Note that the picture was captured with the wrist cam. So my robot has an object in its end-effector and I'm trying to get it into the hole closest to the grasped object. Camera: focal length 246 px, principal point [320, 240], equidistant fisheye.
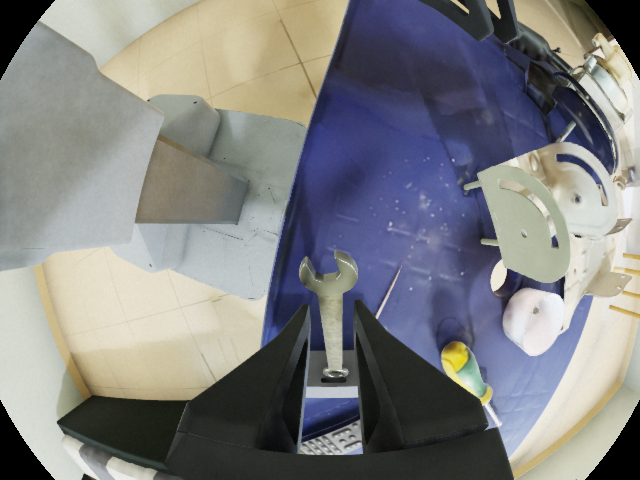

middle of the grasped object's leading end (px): [335, 376]
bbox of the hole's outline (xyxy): [320, 377, 346, 382]
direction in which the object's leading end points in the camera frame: [0.08, 0.78, 0.62]
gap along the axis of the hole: 2 mm
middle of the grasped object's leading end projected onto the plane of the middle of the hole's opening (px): [335, 377]

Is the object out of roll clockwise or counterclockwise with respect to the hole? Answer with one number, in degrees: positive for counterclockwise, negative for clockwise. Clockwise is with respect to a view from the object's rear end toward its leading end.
-2

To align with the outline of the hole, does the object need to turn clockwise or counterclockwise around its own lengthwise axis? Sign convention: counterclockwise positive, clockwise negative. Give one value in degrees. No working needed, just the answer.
2

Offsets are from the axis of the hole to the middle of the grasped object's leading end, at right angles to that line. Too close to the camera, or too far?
Too far.

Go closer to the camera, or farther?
Closer.

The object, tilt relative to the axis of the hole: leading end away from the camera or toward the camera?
away

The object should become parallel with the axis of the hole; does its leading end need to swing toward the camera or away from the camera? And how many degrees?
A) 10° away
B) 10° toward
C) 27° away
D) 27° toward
B
